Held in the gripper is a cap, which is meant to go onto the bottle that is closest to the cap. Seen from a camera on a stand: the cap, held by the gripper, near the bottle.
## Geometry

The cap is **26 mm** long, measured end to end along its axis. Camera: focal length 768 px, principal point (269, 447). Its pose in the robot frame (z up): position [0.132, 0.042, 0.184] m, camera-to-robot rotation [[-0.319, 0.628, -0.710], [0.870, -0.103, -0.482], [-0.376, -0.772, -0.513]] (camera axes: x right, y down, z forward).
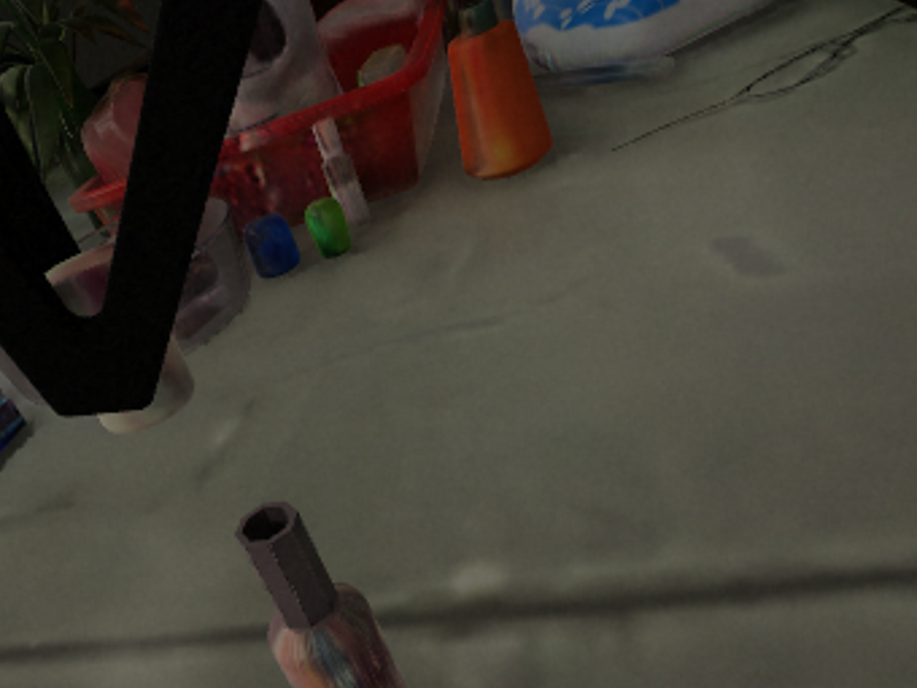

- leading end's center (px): (151, 407)
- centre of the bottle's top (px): (265, 523)
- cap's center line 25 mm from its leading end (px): (81, 269)
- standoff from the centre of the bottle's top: 32 mm
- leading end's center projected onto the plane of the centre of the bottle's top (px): (228, 542)
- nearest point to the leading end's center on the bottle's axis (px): (193, 386)

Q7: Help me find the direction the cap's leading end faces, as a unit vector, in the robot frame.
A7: [0.06, -0.01, -1.00]

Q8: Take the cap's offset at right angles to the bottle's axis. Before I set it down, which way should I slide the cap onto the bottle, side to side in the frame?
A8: Right

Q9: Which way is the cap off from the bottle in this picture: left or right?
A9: left

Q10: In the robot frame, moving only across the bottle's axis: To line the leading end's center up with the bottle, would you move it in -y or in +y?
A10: +y

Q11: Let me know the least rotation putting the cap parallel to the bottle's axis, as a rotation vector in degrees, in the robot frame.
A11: [1, 3, 0]
